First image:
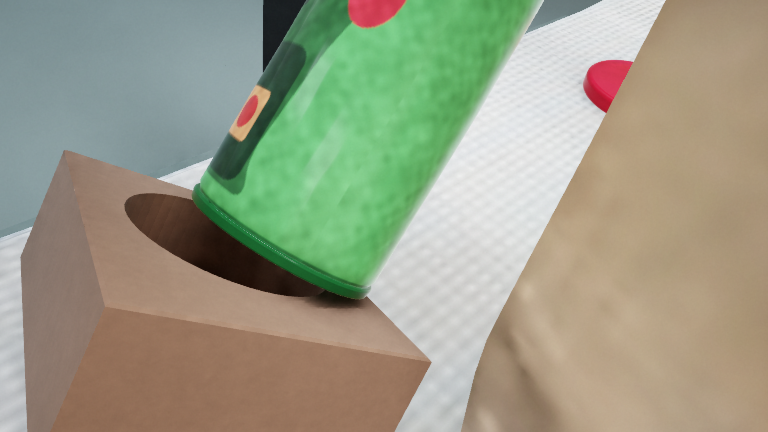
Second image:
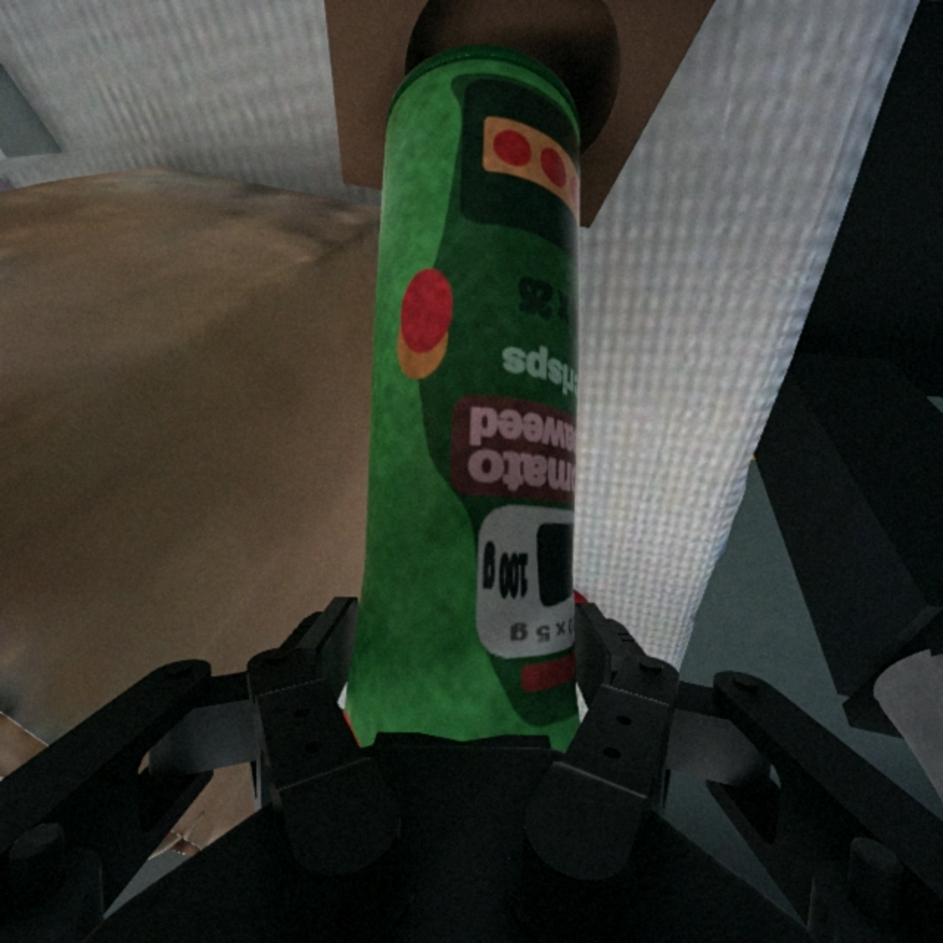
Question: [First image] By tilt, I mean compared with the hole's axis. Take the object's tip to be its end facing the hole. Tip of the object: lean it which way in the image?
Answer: Right
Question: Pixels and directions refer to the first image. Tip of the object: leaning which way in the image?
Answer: Left
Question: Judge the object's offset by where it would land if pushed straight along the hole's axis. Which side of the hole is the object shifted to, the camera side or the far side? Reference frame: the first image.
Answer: The far side, 0.7 mm.
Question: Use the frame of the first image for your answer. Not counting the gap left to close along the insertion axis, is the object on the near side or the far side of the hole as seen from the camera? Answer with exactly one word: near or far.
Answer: far
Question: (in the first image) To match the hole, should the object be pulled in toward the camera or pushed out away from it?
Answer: Pulled in
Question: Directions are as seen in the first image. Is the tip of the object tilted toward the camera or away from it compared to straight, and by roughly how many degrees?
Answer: Toward the camera, 5°
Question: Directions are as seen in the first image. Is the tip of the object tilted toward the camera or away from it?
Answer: toward
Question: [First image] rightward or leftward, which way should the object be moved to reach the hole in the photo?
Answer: leftward
